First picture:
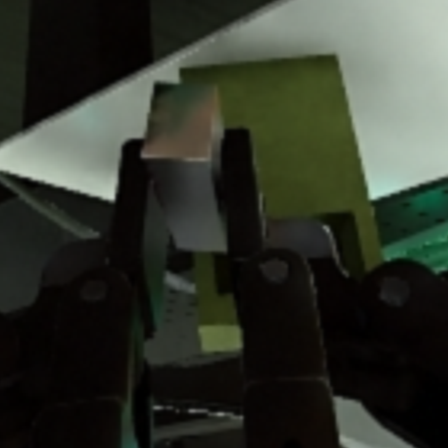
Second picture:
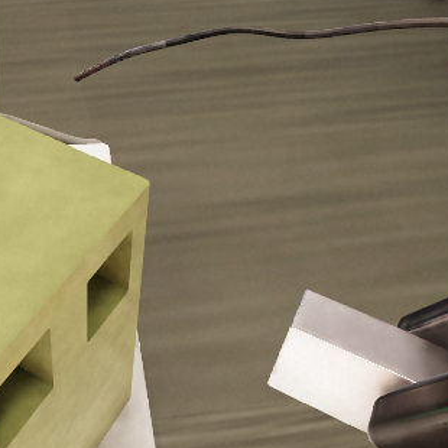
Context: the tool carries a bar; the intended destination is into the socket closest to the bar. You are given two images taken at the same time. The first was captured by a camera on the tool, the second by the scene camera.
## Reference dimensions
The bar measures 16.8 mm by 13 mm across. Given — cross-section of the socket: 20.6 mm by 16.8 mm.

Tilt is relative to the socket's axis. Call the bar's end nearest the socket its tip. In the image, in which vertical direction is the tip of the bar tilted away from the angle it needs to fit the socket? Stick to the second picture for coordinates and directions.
Down
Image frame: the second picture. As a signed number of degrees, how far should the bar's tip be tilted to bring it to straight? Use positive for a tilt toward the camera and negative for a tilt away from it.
-3°
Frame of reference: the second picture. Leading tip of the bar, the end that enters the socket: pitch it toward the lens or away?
Away
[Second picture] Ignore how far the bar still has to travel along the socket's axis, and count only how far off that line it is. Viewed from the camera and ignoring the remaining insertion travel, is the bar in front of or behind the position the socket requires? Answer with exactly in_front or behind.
behind
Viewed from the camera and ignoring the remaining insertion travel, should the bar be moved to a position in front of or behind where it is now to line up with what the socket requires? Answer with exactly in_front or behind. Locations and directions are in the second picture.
in_front
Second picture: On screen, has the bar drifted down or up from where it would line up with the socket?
Up
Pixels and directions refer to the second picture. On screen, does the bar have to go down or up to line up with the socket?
Down
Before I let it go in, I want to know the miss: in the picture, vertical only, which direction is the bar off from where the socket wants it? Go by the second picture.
Up
